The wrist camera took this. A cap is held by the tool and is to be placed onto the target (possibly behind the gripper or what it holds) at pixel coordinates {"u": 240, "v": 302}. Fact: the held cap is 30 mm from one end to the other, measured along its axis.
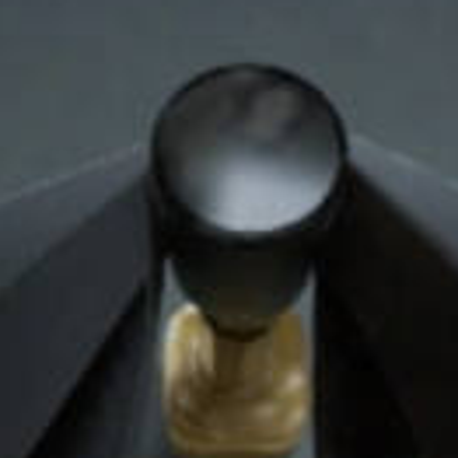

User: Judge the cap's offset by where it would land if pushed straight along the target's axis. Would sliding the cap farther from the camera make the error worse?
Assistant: No
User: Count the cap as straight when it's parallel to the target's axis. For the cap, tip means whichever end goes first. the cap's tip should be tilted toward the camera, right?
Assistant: yes
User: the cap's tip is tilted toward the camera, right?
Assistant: no
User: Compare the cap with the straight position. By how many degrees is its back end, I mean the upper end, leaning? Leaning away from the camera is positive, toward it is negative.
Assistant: -7°
